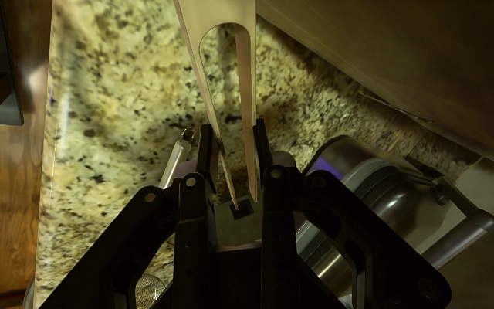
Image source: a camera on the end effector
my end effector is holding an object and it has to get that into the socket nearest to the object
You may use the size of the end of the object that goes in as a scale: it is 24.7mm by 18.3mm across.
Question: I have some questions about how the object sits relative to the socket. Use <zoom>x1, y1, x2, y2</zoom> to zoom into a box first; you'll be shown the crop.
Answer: <zoom>200, 160, 300, 260</zoom>
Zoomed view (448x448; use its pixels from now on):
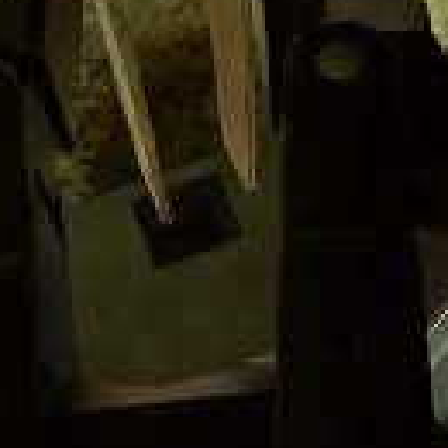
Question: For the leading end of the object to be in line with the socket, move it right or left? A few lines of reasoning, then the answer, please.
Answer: Leading end at x=198, y=180, socket at x=187, y=218
Gap along the axis ≈ 35.6 mm
Pushed straight in, it lands at x=194, y=220
Its miss has a component of 7.2 px right
Scale that way ≈ 3.53 px/mm
Offset = 7.2 / 3.53 = 2.0 mm
=> left
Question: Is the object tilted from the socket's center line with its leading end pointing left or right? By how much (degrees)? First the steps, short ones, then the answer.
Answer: Leading end at x=198, y=180
50 mm back along its center line: x=185, y=99
If it were straight, that would be at x=206, y=103
The difference has a component of 21.0 px left
At about 4.81 px/mm, that's 21.0 / 4.81 = 4.4 mm
Its tail end leans asin(4.4 / 50) = 5° that way, so its leading end points right
=> right, 5°
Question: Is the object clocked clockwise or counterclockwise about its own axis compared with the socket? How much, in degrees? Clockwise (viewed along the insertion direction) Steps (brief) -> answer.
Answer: Across its leading end, its midline runs from x=152, y=199 to x=243, y=162
Matched to the socket, that would run from x=152, y=198 to x=243, y=162
So it's rolled about 1° counterclockwise
=> counterclockwise, 1°
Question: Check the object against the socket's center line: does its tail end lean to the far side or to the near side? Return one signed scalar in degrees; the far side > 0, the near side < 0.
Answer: +1
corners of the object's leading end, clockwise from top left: x=141, y=170, x=231, y=134, x=256, y=190, x=164, y=228
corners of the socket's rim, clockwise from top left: x=131, y=202, x=217, y=170, x=244, y=235, x=155, y=269
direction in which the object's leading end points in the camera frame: [0.04, 0.52, 0.85]
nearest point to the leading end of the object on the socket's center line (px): x=190, y=178
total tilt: 5°
